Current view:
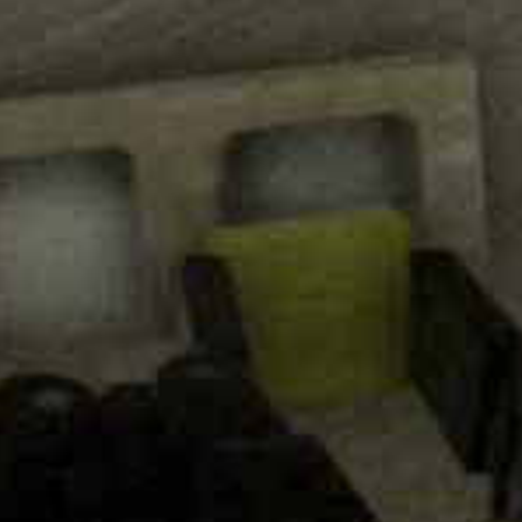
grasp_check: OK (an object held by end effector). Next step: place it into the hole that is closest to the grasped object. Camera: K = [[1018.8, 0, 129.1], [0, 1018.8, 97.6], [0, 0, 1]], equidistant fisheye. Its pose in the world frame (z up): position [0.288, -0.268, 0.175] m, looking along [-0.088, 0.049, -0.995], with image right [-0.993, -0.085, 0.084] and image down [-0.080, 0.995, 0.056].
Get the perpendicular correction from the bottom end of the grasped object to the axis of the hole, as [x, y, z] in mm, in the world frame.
[-4.3, -12.9, 0.0]
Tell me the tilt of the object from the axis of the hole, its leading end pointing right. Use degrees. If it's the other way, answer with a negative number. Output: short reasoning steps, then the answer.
Leading end at (307, 299)
10 mm back along its center line: (320, 317)
If it were straight, that would be at (322, 314)
The difference has a component of 2.7 px left
At about 5.91 px/mm, that's 2.7 / 5.91 = 0.5 mm
Its rear end leans asin(0.5 / 10) = 3° that way, so its leading end points right
Final answer: 3
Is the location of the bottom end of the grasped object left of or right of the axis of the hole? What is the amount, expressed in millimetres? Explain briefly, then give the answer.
Leading end at (307, 299), hole at (331, 221)
Gap along the axis ≈ 5.5 mm
Pushed straight in, it lands at (299, 292)
Its miss has a component of 29.2 px left
Scale that way ≈ 5.45 px/mm
Offset = 29.2 / 5.45 = 5.4 mm
Final answer: left, 5.4 mm
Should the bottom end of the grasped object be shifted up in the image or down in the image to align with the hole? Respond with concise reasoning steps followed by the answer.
Leading end at (307, 299), hole at (331, 221)
Gap along the axis ≈ 5.5 mm
Pushed straight in, it lands at (299, 292)
Its miss has a component of 69.2 px down in the image
Scale that way ≈ 5.52 px/mm
Offset = 69.2 / 5.52 = 12.5 mm
Final answer: up
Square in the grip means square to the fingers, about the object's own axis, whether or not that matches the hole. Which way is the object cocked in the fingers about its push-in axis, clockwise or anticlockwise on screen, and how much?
anticlockwise, 6°
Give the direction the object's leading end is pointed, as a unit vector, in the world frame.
[-0.04, -0.05, -1.00]
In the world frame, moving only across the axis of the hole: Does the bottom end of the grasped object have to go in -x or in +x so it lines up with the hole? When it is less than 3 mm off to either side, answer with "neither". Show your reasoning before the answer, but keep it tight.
Move right ≈ 5.4 mm, along [-1.00, -0.08, 0.00]
Move down in the image ≈ -12.5 mm, along [-0.08, 1.00, 0.00]
x: 5.4 × -1.0 + -12.5 × -0.08 = -4.4 mm
Final answer: -x
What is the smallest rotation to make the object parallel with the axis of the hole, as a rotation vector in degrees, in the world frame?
[3, -2, 0]
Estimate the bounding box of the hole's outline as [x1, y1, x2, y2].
[223, 108, 429, 333]
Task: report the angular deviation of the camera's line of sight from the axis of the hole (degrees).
19°
